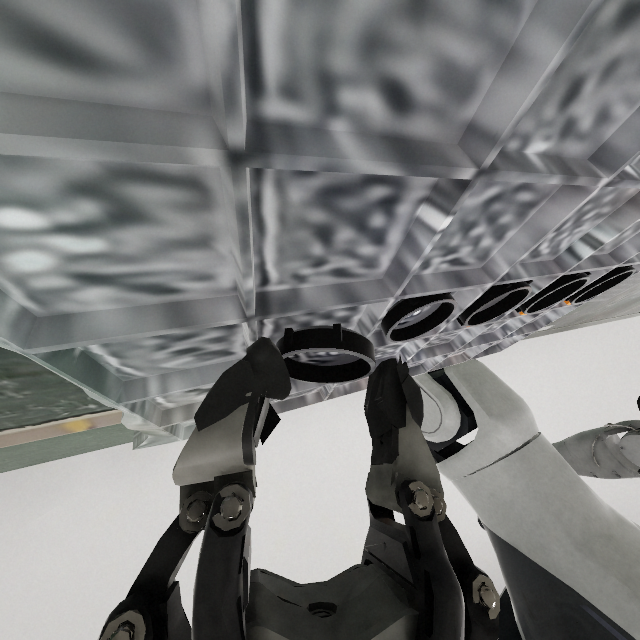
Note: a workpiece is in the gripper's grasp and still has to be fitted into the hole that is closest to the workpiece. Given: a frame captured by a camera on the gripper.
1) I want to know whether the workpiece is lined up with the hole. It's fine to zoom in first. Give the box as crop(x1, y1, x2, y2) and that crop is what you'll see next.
crop(200, 160, 520, 480)
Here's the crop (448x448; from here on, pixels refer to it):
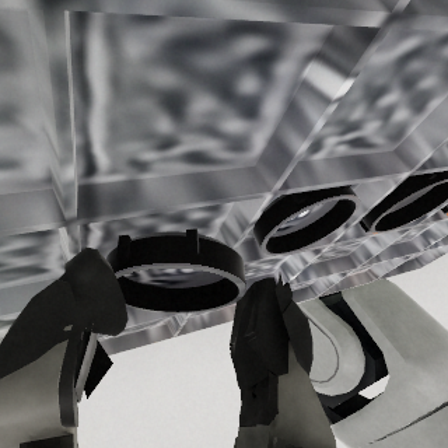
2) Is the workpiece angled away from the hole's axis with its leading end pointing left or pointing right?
Right
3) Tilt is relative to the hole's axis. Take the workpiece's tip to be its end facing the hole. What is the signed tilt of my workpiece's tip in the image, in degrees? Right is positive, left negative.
19°
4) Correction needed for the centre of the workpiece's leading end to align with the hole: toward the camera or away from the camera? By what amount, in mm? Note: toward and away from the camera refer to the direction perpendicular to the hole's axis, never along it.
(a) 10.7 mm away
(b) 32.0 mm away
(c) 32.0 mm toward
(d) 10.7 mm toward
a
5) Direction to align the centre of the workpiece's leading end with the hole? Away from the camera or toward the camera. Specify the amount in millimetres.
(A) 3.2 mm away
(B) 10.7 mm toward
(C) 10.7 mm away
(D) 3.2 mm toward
C
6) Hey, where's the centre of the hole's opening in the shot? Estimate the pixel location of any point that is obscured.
(166, 251)
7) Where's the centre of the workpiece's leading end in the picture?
(174, 260)
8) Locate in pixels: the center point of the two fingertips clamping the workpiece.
(176, 273)
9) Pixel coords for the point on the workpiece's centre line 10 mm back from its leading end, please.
(173, 287)
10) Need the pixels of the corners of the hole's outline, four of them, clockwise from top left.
(76, 225), (267, 196), (219, 268), (81, 298)
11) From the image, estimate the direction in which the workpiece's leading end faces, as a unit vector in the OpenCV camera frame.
[0.02, -0.86, 0.51]
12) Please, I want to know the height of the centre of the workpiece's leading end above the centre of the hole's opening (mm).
9.2
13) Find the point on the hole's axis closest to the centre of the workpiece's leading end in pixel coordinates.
(173, 272)
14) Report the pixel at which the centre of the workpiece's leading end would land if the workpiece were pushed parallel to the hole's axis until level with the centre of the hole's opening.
(166, 238)
